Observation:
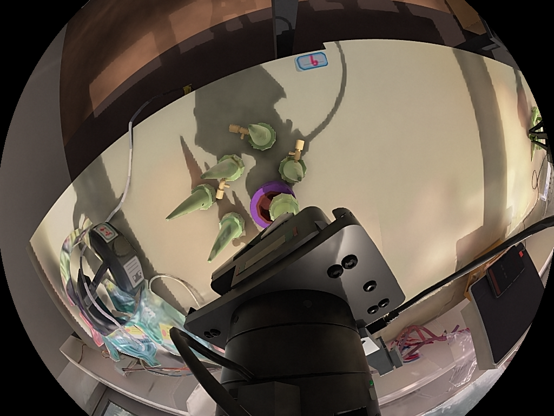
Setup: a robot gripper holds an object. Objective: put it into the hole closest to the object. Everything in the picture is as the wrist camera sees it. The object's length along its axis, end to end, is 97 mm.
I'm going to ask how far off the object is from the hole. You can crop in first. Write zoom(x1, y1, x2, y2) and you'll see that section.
zoom(210, 150, 310, 250)
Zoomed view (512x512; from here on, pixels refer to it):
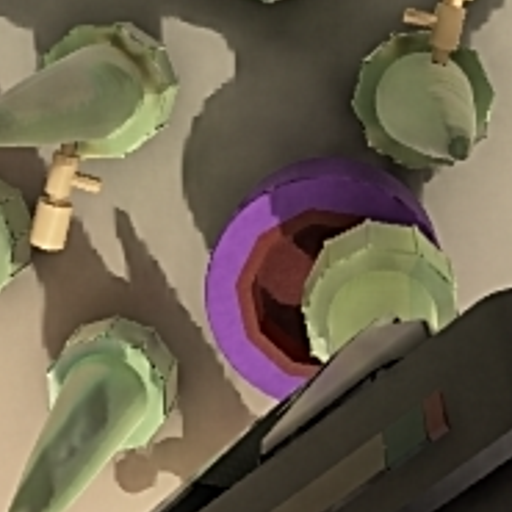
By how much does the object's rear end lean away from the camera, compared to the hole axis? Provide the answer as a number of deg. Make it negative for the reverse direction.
7
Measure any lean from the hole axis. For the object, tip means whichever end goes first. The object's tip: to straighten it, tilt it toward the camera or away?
Away, by 7°.
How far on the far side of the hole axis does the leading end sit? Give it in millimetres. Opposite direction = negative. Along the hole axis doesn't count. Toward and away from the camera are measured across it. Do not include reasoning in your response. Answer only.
-3.3
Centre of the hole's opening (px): (326, 297)
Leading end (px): (380, 290)
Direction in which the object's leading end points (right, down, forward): [0.01, -0.39, 0.92]
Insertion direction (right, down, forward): [0.02, -0.28, 0.96]
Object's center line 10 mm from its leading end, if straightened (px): (381, 303)
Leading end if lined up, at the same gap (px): (325, 303)
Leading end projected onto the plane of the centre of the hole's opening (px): (380, 284)
